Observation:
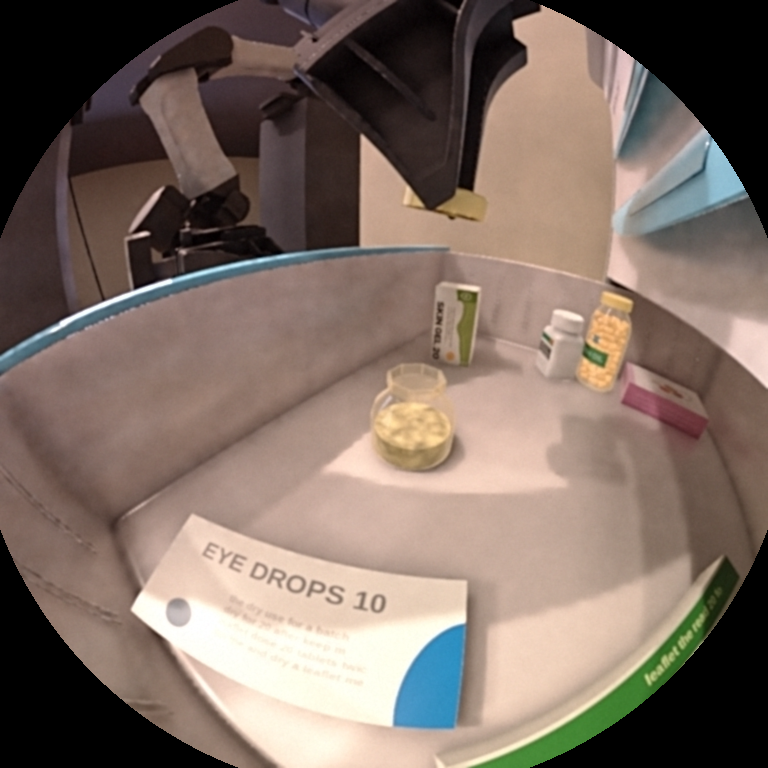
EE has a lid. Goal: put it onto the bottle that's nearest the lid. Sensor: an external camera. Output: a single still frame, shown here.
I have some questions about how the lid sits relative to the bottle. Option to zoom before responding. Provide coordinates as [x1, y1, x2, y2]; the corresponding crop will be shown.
[300, 140, 640, 480]
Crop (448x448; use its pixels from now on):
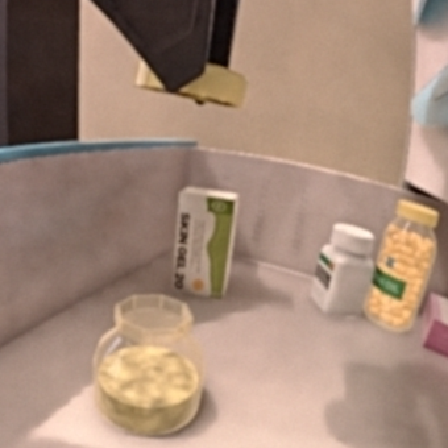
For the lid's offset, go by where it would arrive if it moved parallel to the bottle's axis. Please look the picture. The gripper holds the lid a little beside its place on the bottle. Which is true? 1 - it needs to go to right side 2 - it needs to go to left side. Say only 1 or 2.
2
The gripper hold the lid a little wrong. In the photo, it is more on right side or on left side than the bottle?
Right side
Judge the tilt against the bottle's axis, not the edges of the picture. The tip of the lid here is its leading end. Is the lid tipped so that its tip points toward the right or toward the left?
Its tip points toward the left.
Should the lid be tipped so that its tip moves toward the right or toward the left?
Its tip should move toward the right.
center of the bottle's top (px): (153, 311)
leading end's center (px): (188, 95)
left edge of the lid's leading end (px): (133, 85)
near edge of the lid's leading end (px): (190, 92)
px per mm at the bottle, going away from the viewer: 1.2
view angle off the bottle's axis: 62°
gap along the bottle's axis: 80.8 mm
